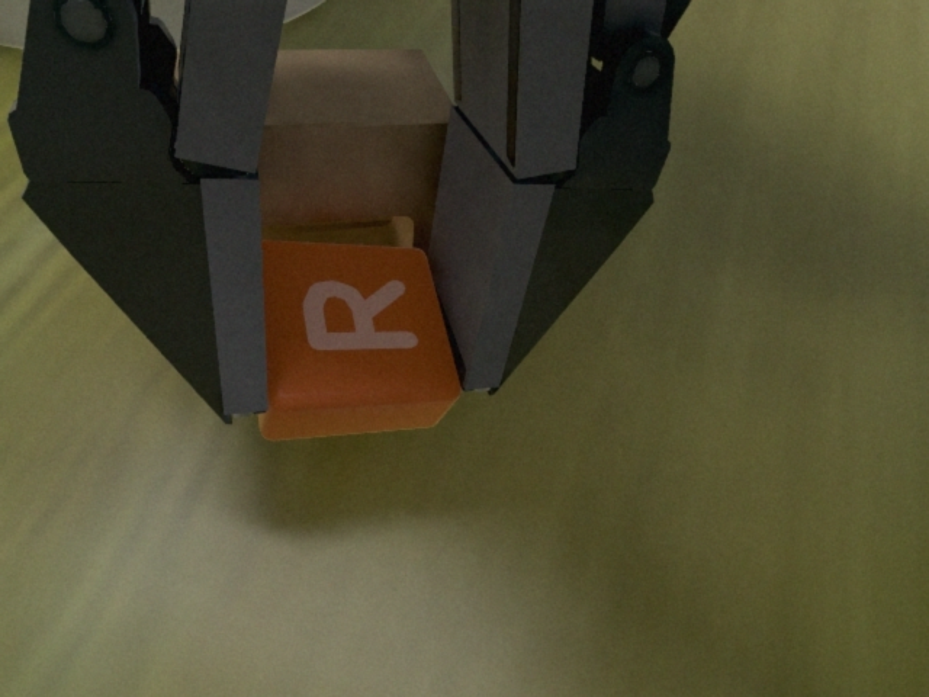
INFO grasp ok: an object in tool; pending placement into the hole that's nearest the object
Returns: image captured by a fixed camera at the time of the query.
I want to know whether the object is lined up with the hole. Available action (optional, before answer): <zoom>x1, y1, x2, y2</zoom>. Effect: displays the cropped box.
<zoom>120, 130, 460, 470</zoom>
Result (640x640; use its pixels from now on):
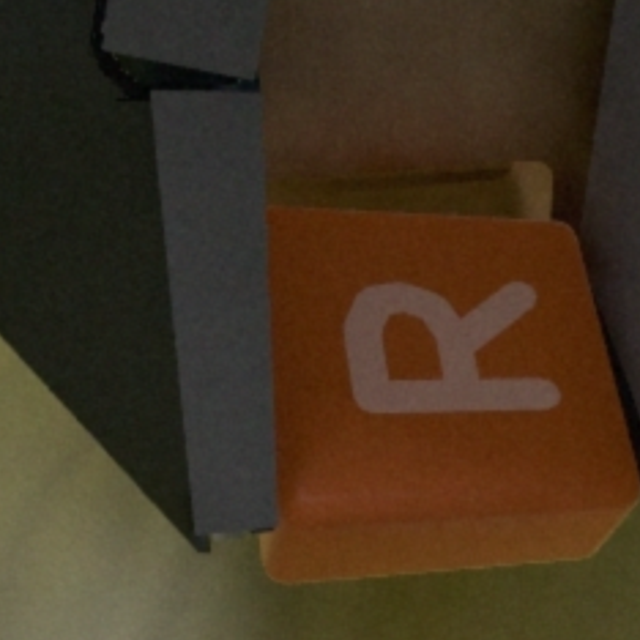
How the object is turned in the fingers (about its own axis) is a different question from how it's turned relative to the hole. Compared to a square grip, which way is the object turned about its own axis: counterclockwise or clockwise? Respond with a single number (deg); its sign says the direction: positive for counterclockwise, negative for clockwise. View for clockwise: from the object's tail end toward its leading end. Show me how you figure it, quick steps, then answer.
Across its leading end, its midline runs from (239,245) to (553,257)
Square in the fingers, that would run from (238,257) to (558,245)
So it's rolled about 7° clockwise
Answer: -7
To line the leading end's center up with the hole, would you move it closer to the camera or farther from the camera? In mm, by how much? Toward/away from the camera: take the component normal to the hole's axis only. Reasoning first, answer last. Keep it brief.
Leading end at (405,251), hole at (396,235)
Gap along the axis ≈ 6.8 mm
Pushed straight in, it lands at (395,209)
Its miss has a component of 25.9 px closer to the camera
Scale that way ≈ 7.89 px/mm
Offset = 25.9 / 7.89 = 3.3 mm
Answer: 3.3 mm farther
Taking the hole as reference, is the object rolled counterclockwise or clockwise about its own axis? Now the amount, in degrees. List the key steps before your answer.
Across its leading end, its midline runs from (239,245) to (553,257)
Matched to the hole, that would run from (239,267) to (560,236)
So it's rolled about 13° clockwise
Answer: 13 degrees clockwise
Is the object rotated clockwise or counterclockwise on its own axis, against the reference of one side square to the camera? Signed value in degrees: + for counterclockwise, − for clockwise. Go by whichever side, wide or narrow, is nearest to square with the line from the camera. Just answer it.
-19
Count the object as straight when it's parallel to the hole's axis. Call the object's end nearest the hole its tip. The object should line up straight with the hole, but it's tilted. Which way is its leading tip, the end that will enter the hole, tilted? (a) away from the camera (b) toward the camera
b
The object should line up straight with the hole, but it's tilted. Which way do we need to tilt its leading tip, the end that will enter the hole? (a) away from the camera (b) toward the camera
a
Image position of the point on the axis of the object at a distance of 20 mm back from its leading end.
(439,431)
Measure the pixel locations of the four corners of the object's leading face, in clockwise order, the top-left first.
(248,195), (576,213), (532,296), (231,290)
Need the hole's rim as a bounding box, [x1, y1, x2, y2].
[219, 158, 553, 310]
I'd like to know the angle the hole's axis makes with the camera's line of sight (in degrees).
39
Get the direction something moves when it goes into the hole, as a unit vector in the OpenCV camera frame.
[-0.28, -0.72, 0.64]
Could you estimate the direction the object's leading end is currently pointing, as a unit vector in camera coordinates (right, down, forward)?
[-0.24, -0.87, 0.44]
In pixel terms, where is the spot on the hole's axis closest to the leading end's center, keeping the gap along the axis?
(406,277)
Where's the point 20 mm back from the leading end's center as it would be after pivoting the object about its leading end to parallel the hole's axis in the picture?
(440,397)
